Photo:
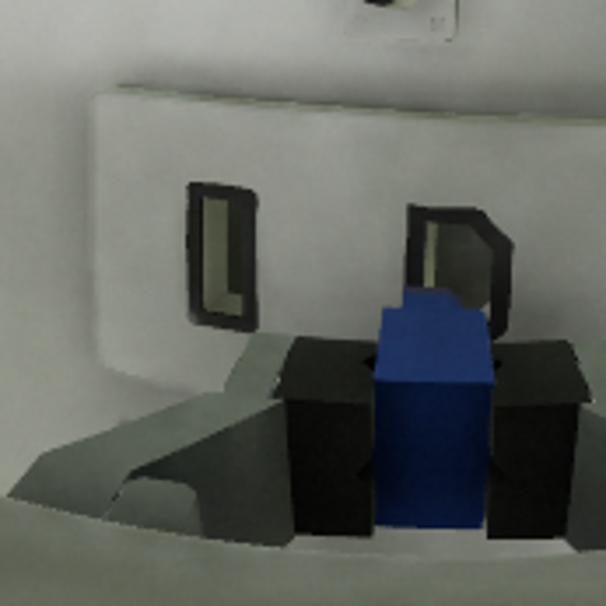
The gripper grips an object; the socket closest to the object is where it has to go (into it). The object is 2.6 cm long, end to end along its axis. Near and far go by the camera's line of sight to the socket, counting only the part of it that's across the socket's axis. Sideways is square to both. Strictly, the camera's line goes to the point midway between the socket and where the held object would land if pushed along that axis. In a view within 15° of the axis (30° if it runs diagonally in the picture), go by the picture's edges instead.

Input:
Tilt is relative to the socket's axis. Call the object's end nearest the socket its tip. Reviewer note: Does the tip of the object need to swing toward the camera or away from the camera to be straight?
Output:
The tip needs to swing 5° away from the camera.
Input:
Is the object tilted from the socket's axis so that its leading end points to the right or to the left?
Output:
left
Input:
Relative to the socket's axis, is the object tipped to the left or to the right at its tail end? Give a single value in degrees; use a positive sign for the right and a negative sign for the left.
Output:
+11
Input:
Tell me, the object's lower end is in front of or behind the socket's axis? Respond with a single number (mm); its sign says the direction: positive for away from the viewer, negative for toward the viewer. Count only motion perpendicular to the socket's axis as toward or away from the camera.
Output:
+5
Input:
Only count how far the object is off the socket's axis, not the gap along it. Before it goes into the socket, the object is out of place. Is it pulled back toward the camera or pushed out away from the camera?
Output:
Pushed out
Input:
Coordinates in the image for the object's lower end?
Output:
[431, 340]
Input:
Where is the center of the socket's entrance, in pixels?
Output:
[456, 284]
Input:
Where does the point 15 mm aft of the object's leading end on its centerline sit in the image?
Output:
[430, 403]
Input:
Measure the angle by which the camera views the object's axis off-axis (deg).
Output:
31
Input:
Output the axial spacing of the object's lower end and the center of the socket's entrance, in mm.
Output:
12
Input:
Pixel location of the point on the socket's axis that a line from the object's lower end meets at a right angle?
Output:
[445, 311]
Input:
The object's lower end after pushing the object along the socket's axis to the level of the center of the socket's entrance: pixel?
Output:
[444, 311]
